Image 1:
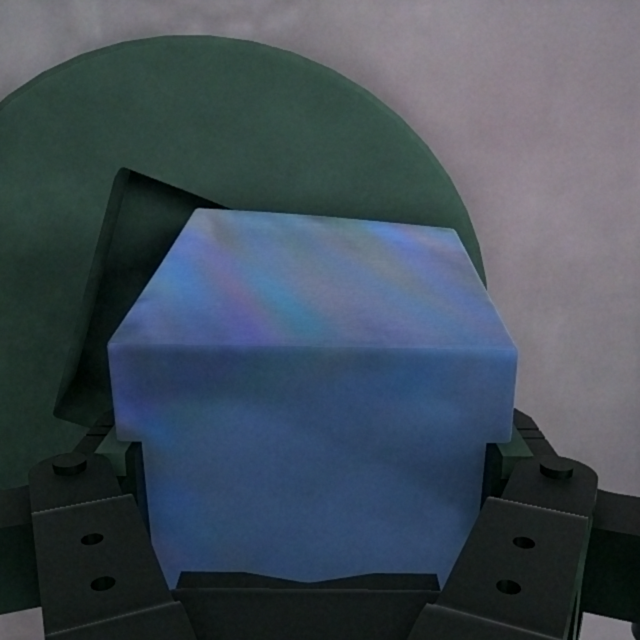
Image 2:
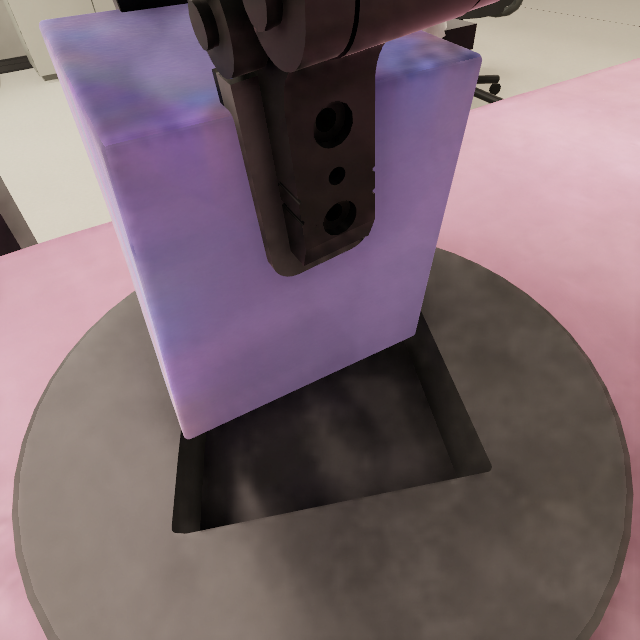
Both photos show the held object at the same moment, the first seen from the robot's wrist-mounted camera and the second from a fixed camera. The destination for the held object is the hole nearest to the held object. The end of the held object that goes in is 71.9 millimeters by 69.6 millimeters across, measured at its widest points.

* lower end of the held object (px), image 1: (321, 343)
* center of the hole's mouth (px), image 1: (207, 340)
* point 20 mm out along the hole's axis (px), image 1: (200, 371)
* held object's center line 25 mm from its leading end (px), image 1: (321, 383)
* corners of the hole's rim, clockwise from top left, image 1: (119, 165), (380, 264), (281, 487), (42, 414)
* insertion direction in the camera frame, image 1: [-0.06, -0.35, 0.93]
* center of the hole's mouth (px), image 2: (317, 382)
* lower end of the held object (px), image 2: (265, 307)
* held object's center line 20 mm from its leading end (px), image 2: (259, 259)
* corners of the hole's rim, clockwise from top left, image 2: (190, 313), (409, 285), (499, 480), (171, 534)
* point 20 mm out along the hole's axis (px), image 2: (313, 332)
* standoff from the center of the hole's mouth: 4.6 mm
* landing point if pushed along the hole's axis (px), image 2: (267, 318)
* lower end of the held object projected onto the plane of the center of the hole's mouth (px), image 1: (320, 337)

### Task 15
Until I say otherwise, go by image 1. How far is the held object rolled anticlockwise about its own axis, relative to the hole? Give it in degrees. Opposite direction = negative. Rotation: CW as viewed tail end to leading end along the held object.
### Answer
19

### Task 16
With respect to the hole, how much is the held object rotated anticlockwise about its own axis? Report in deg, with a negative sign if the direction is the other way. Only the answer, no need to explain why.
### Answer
19

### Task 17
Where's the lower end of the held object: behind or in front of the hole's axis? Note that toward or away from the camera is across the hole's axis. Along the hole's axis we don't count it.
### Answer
in front

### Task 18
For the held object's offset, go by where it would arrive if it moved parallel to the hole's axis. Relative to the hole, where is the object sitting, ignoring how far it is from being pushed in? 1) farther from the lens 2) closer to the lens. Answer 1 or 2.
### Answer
2

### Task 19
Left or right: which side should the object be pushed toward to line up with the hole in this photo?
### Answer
left

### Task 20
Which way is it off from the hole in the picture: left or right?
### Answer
Right

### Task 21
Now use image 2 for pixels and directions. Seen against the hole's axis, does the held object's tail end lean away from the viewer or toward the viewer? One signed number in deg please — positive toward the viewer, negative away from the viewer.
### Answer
3

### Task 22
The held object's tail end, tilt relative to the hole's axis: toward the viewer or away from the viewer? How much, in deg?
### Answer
3 degrees toward

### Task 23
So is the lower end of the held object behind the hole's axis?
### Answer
yes

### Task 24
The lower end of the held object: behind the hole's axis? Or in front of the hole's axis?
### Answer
behind
